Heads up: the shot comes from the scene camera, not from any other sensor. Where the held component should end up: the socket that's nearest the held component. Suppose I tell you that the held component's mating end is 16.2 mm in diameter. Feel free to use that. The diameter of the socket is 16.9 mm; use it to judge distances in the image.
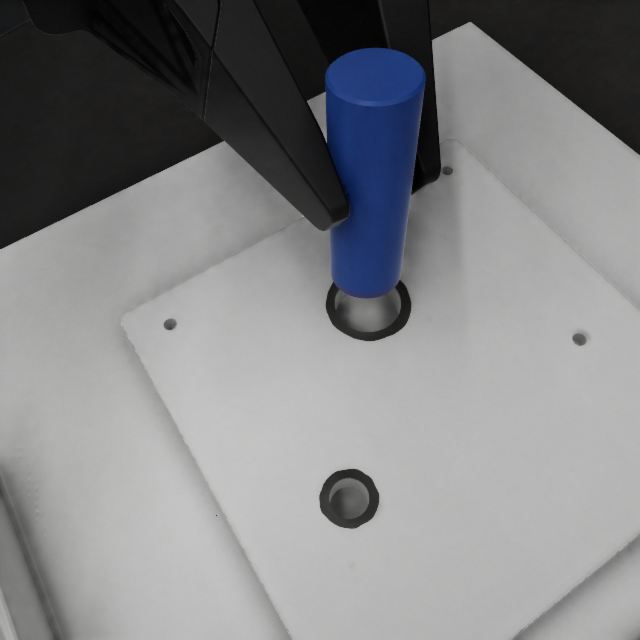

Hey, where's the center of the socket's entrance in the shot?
[367, 302]
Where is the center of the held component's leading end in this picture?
[365, 272]
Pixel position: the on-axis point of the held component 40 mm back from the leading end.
[373, 123]
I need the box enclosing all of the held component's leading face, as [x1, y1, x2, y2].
[330, 246, 400, 299]
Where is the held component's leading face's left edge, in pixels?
[330, 270]
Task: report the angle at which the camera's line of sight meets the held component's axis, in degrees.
40 degrees
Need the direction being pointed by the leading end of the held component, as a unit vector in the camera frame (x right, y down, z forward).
[0.03, 0.58, 0.82]
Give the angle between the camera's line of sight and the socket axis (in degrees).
30 degrees
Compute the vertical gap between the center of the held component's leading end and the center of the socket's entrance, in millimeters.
16.8 mm
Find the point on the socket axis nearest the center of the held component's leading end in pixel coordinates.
[370, 266]
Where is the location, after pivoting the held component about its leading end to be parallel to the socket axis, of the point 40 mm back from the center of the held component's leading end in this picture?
[373, 143]
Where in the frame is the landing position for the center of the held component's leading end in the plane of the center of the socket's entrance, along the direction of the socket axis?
[363, 307]
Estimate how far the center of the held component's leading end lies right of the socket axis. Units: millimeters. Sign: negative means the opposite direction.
-1.0
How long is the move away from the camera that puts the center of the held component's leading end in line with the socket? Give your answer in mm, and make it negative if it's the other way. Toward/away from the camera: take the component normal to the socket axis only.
+1.5
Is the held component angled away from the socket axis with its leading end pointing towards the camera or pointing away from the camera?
towards
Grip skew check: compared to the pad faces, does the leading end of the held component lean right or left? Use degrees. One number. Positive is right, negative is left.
0
